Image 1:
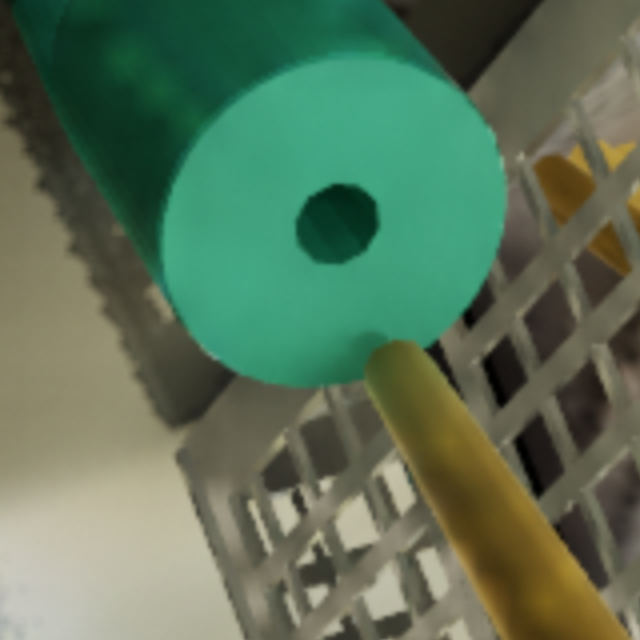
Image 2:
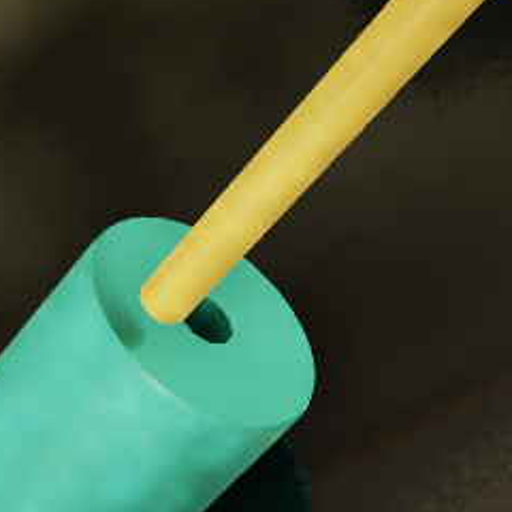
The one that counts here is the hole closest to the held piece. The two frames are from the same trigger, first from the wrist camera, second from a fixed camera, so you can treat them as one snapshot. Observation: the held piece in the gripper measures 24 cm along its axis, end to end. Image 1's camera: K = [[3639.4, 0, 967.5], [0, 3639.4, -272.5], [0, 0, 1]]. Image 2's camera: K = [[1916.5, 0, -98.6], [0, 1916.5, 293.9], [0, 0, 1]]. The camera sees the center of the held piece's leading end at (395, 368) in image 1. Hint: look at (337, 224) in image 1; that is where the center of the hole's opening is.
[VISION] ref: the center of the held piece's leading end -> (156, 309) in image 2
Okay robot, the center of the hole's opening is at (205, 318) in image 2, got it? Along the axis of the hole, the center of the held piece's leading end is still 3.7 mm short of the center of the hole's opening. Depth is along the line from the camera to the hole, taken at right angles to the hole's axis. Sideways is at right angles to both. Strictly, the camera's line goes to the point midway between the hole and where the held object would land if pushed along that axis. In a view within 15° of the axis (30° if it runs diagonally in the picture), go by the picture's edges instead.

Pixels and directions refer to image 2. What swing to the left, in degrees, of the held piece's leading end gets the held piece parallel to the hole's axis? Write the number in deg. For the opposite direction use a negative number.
-0.3
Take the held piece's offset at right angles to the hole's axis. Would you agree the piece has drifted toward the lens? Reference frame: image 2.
Yes
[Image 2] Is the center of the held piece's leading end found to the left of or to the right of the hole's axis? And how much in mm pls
3.7 mm left
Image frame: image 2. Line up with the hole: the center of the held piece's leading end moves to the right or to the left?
right
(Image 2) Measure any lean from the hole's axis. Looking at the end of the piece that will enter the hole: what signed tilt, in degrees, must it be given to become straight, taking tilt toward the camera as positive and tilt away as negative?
-10.8°
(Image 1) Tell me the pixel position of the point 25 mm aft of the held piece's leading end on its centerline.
(467, 483)
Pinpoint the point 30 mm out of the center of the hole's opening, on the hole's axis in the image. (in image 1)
(474, 409)
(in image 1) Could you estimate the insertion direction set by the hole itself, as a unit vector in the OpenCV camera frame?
[-0.43, -0.26, 0.86]
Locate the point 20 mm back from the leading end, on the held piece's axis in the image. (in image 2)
(305, 144)
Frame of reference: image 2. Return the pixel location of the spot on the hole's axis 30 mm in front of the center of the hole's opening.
(410, 94)
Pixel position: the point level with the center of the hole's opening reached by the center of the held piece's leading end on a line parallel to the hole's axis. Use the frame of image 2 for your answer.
(133, 335)
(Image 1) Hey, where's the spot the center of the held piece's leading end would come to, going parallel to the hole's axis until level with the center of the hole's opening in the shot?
(379, 346)
